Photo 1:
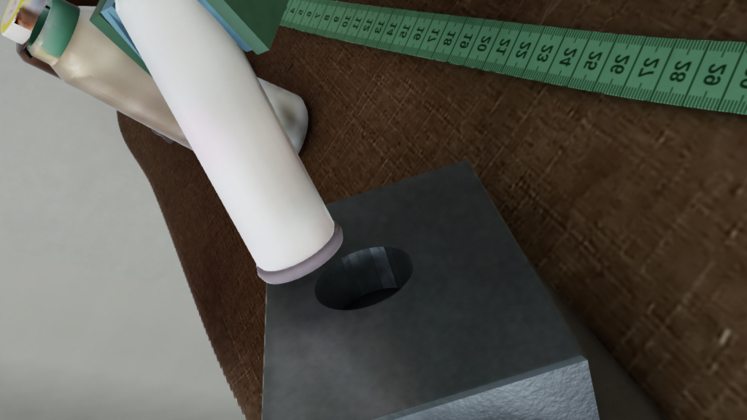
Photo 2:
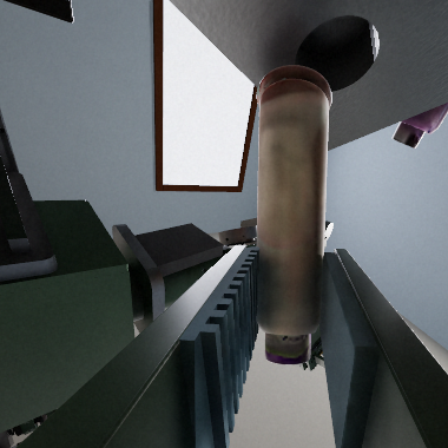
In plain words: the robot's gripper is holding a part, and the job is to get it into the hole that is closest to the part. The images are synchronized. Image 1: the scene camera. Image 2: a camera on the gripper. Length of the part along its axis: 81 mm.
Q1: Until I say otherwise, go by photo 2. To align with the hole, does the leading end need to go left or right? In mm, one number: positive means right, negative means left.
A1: 13.8
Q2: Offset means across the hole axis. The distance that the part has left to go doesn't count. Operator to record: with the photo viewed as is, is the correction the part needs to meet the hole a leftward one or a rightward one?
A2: Rightward
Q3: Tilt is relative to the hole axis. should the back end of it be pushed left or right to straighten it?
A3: right
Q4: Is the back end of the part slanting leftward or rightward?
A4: It slants leftward.
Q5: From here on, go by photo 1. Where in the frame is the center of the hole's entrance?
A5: (363, 276)
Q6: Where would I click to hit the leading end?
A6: (302, 255)
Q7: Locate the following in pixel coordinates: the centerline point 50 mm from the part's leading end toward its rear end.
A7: (199, 72)
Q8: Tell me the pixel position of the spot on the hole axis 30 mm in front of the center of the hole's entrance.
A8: (324, 169)
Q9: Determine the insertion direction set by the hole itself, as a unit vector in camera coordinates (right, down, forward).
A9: [0.28, 0.85, 0.45]
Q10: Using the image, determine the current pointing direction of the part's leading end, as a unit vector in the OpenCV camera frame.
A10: [0.42, 0.83, 0.37]
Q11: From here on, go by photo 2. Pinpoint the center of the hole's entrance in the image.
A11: (335, 60)
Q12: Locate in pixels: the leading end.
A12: (294, 96)
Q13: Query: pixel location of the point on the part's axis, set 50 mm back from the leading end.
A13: (290, 256)
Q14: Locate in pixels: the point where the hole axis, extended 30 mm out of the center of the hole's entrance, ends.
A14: (349, 156)
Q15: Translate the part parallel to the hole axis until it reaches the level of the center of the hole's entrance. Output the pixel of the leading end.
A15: (291, 71)
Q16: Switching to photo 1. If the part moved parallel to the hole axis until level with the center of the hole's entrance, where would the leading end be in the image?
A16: (312, 281)
